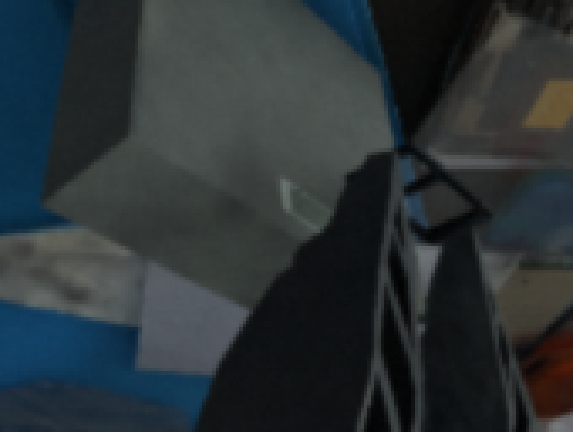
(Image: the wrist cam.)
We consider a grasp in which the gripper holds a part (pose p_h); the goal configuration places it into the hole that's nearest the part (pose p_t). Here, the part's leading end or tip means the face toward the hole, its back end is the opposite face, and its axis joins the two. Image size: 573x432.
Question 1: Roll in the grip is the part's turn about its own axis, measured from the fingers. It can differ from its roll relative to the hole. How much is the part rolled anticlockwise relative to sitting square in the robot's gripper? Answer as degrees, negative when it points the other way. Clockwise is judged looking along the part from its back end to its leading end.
1
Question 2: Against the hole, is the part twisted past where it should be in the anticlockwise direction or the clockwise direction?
anticlockwise
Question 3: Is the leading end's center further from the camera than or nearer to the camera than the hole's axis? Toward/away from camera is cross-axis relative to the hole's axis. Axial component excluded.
nearer
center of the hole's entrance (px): (348, 236)
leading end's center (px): (388, 214)
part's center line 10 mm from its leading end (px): (436, 191)
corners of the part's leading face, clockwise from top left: (339, 178), (429, 239), (430, 245), (340, 185)
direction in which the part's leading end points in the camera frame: [-0.81, 0.38, 0.44]
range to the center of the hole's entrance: 14.9 cm
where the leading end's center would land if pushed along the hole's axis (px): (332, 243)
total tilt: 2°
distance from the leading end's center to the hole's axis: 7.5 mm
